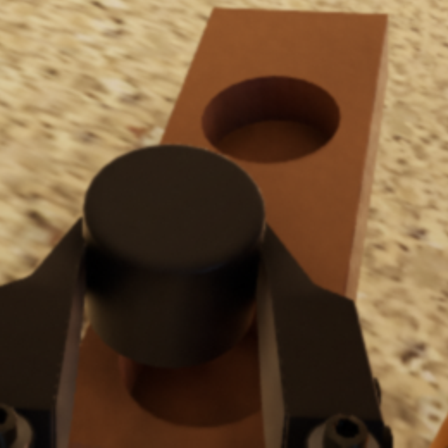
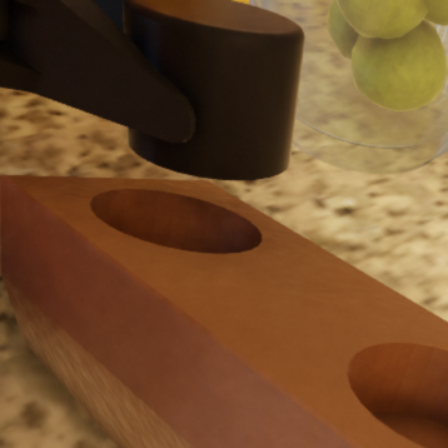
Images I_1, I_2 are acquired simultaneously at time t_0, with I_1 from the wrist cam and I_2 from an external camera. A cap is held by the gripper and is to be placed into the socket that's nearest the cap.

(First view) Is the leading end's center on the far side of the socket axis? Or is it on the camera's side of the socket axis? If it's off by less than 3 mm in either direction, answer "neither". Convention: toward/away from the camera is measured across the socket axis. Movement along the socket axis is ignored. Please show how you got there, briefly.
The first view: leading end at (169, 297), socket at (206, 350)
The second view: leading end at (211, 148), socket at (180, 219)
Let g be the gap along the axis, d the offset away from the first view's camera, and s the offset to the right in the first view
s ≈ -5.1 mm
In the first view it looks 10.2 mm out along the axis: 0.64 g + 0.77 d + 0.01 s = 10.2
In the second view it looks 14.5 mm out along the axis: 0.95 g - 0.17 d - 0.27 s = 14.5
Solving: g = 14.1 mm, d = 1.6 mm
Answer: neither
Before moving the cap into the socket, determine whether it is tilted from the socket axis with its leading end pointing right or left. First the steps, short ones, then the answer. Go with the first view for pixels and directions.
Leading end at (169, 297)
20 mm back along its center line: (173, 217)
If it were straight, that would be at (155, 216)
The difference has a component of 17.5 px right
At about 5.86 px/mm, that's 17.5 / 5.86 = 3.0 mm
Its tail end leans asin(3.0 / 20) = 9° that way, so its leading end points left
Answer: left
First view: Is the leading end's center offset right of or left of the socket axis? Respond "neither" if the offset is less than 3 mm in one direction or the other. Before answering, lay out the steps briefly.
Leading end at (169, 297), socket at (206, 350)
Gap along the axis ≈ 14.1 mm
Pushed straight in, it lands at (178, 348)
Its miss has a component of 26.9 px left
Scale that way ≈ 5.31 px/mm
Offset = 26.9 / 5.31 = 5.1 mm
Answer: left
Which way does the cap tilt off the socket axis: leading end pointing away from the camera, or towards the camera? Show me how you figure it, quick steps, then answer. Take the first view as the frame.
If it were straight, the cap would be seen about 43° from end-on
It's seen about 41° from end-on
Its tail end leans 43 - 41 = 2° towards the camera, so its leading end points away from the camera
Answer: away
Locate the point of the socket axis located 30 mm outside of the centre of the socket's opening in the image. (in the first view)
(189, 236)
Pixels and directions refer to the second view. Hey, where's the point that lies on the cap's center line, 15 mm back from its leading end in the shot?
(215, 66)
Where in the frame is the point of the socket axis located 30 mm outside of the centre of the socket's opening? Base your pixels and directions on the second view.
(202, 57)
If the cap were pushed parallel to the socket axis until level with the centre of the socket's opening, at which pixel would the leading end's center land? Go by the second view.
(200, 218)
